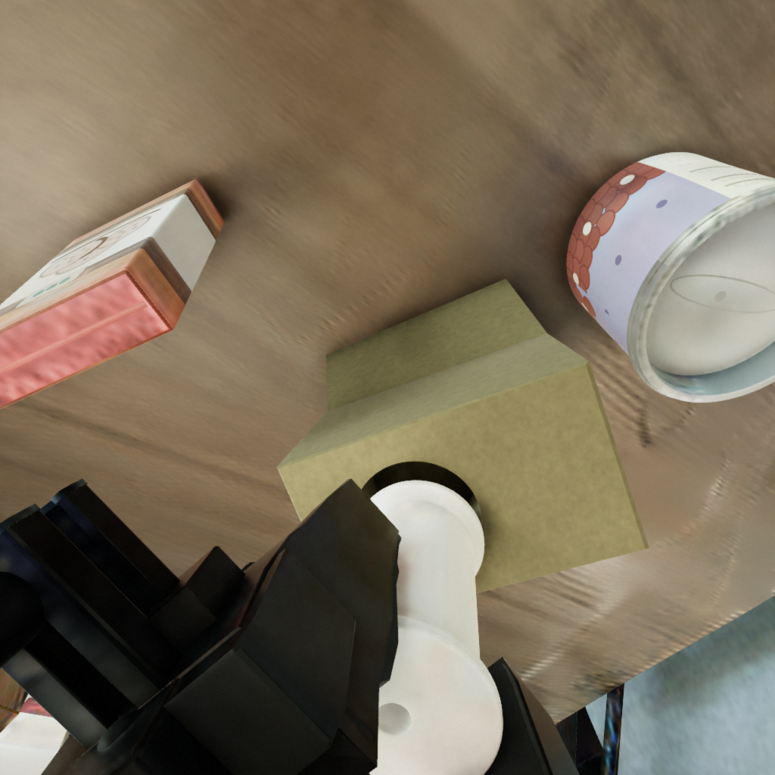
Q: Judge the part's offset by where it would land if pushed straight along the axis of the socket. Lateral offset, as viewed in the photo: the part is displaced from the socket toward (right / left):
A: Right
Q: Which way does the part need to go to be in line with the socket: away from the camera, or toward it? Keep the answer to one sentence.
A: It needs to go toward the camera.
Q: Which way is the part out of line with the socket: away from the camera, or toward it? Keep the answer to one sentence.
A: It is out of line away from the camera.
